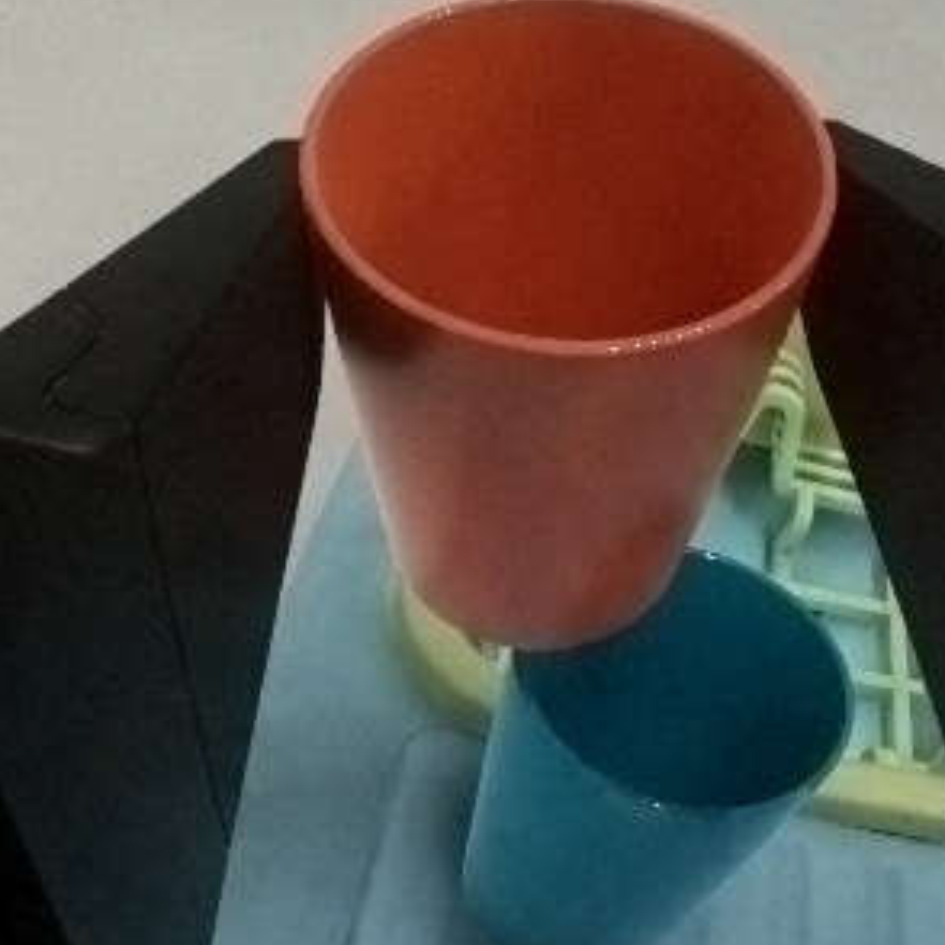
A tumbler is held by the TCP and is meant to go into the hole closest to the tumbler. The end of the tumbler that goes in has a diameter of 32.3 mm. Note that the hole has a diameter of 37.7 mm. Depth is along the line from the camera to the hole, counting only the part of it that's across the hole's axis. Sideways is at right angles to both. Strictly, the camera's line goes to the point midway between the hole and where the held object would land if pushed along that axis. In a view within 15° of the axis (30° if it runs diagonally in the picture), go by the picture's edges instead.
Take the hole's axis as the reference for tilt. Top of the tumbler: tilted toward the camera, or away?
Toward

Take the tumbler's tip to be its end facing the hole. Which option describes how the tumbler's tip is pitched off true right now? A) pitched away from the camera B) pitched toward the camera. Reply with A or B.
A

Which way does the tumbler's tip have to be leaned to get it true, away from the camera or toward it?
Toward

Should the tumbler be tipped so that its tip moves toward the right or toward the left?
Its tip should move toward the left.

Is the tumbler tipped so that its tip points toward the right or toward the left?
Its tip points toward the right.

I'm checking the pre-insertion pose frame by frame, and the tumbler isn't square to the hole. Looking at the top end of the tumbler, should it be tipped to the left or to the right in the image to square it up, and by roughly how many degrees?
To the right, about 5.1°

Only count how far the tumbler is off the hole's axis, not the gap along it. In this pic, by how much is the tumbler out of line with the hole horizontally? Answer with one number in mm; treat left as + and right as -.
+22 mm

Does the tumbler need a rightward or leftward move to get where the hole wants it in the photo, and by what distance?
Rightward, 22 mm
